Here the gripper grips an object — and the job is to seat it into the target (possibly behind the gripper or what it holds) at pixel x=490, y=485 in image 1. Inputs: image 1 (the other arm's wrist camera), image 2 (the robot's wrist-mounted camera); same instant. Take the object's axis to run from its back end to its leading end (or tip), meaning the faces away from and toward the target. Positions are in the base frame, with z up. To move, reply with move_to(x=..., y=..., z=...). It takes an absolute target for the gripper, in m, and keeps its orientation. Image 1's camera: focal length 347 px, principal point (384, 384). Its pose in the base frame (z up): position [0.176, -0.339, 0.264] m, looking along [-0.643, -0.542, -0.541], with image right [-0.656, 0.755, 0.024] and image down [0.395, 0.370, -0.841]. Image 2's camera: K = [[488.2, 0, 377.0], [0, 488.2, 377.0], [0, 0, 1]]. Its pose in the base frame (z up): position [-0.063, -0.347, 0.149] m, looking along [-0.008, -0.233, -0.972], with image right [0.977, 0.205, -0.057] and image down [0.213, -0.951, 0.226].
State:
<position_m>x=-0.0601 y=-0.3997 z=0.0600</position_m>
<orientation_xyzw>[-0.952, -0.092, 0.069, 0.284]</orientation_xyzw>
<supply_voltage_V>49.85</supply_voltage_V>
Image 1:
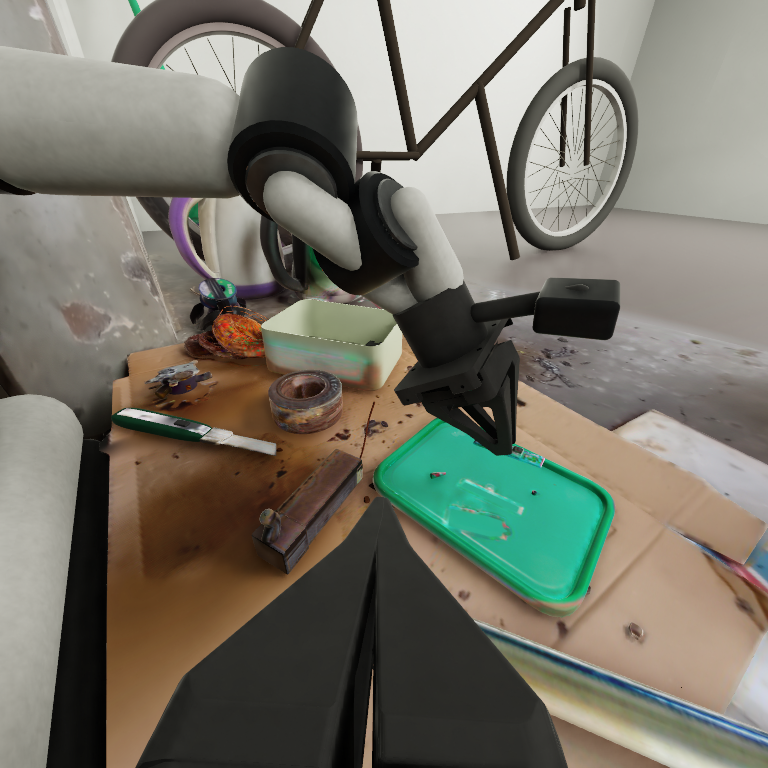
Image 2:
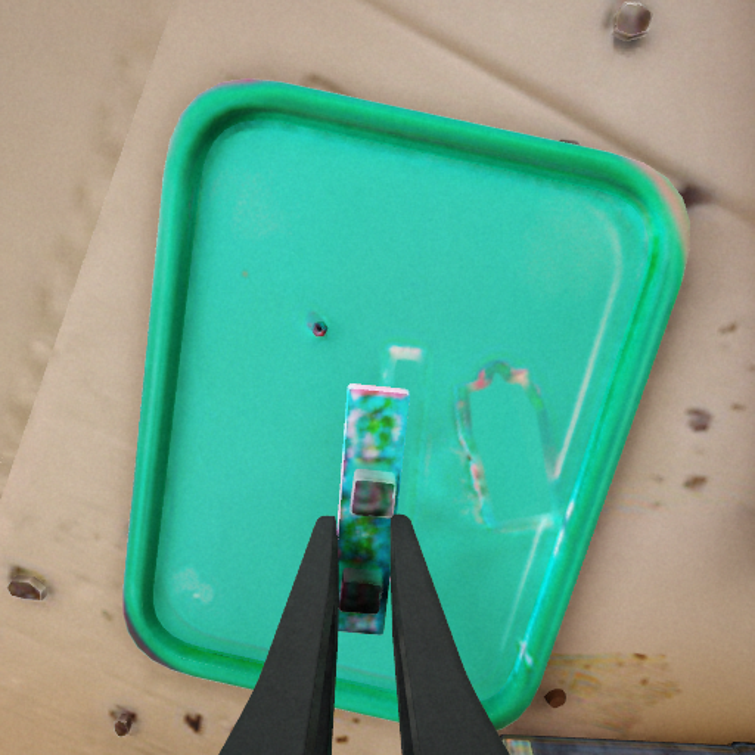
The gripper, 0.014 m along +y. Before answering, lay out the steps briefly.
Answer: Now at x=-0.0601 y=-0.3997 z=0.0600
Move by x=0.0000 y=0.0140 z=0.0000
x: -0.0601 + 0.0000 = -0.0601
y: -0.3997 + 0.0140 = -0.3857
z: 0.0600 + 0.0000 = 0.0600
Answer: move_to(x=-0.0601, y=-0.3857, z=0.0600)
